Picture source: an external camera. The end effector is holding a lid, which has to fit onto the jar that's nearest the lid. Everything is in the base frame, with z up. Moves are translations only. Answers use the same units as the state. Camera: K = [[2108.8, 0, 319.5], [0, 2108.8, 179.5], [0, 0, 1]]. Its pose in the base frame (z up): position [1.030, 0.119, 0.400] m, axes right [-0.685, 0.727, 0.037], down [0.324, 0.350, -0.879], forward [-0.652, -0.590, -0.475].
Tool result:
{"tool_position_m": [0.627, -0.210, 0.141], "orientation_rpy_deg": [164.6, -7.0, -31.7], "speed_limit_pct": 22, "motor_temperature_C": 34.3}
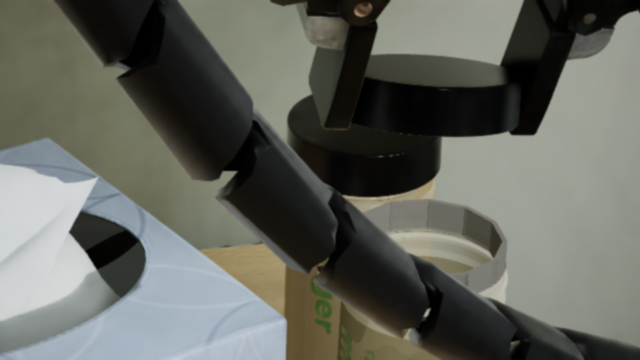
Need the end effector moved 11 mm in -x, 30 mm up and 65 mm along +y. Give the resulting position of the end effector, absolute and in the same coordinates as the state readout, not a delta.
[0.616, -0.145, 0.171]

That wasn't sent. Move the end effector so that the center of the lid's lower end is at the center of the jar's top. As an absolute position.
[0.625, -0.208, 0.103]
